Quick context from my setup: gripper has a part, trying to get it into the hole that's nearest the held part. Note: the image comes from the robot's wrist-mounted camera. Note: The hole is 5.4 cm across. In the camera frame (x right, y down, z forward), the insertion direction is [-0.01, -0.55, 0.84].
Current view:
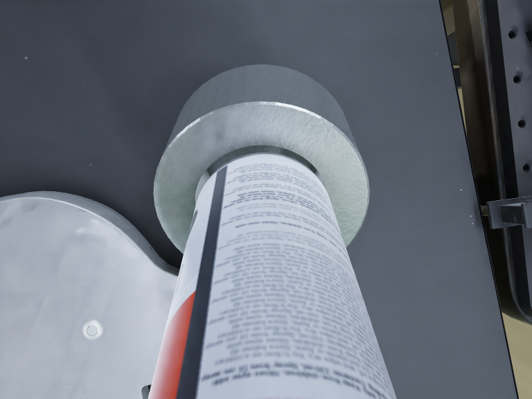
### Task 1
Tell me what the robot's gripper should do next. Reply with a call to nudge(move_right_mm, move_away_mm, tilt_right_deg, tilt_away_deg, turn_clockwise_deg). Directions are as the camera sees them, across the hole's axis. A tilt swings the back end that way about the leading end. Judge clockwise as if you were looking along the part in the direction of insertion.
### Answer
nudge(-0.7, 0.5, -1, 6, 0)
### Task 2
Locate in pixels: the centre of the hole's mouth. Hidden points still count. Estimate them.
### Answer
[261, 205]
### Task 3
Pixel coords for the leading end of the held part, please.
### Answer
[263, 213]
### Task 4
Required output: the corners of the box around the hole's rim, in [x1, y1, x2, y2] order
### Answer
[195, 145, 328, 255]
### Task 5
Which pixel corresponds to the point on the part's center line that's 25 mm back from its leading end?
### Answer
[264, 249]
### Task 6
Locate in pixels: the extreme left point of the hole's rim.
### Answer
[195, 204]
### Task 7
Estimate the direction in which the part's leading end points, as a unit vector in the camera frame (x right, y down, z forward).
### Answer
[-0.02, -0.47, 0.88]
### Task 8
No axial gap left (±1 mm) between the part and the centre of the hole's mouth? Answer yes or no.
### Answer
no
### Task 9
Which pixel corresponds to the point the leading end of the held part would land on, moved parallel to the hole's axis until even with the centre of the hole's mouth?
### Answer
[263, 204]
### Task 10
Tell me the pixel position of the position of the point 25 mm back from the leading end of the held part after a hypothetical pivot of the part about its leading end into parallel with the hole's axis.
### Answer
[263, 254]
